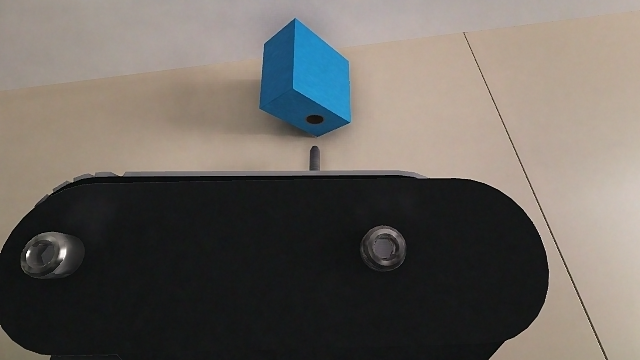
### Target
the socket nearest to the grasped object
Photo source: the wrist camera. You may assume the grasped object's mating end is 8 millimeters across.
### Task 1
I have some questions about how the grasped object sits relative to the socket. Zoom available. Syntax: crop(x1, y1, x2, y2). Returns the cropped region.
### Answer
crop(270, 80, 370, 180)
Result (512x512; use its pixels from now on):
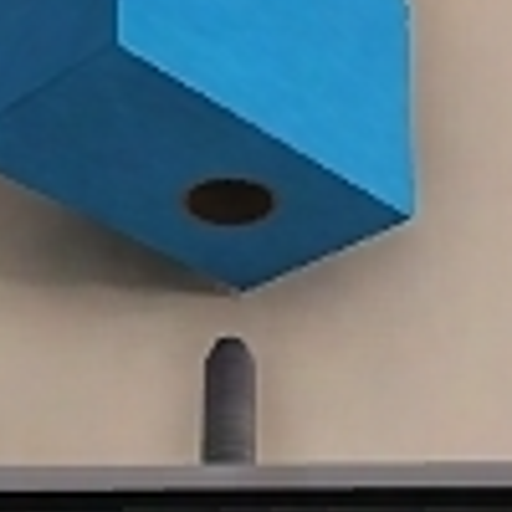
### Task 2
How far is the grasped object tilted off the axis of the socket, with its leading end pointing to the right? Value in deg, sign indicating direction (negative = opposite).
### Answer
0.2
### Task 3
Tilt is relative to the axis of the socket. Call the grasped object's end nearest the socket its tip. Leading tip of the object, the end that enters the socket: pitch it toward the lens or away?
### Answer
Toward the lens
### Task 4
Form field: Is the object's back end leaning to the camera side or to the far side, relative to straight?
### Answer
The back end leans 13.4° to the camera side.
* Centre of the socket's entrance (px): (229, 202)
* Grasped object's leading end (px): (230, 345)
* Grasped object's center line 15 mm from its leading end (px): (229, 425)
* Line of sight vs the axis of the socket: 59.7°
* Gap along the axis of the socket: 23 mm
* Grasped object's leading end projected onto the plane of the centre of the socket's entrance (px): (231, 212)
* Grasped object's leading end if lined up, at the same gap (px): (228, 337)
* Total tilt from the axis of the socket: 13.4°
